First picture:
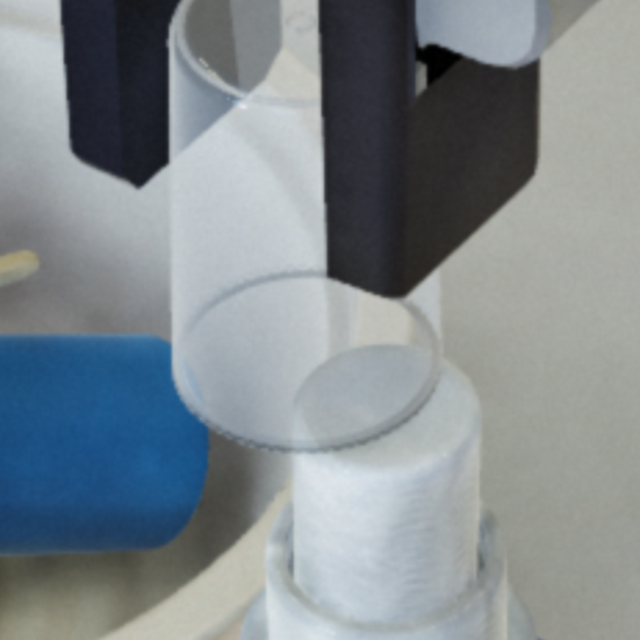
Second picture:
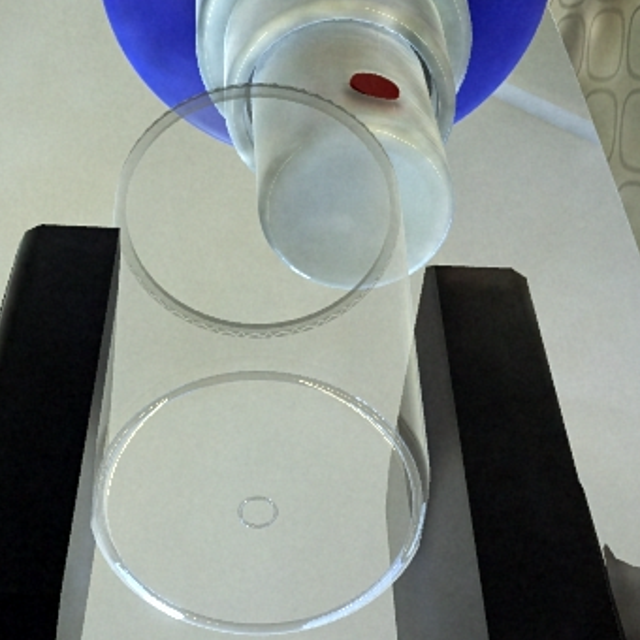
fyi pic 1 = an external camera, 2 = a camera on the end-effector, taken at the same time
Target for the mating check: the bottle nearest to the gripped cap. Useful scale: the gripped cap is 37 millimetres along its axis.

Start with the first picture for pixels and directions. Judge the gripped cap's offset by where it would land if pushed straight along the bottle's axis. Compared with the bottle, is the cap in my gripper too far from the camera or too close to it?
It's too far from the camera.
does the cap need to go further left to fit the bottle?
no
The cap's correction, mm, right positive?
6.6 mm
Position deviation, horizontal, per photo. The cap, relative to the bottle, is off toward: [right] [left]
Left
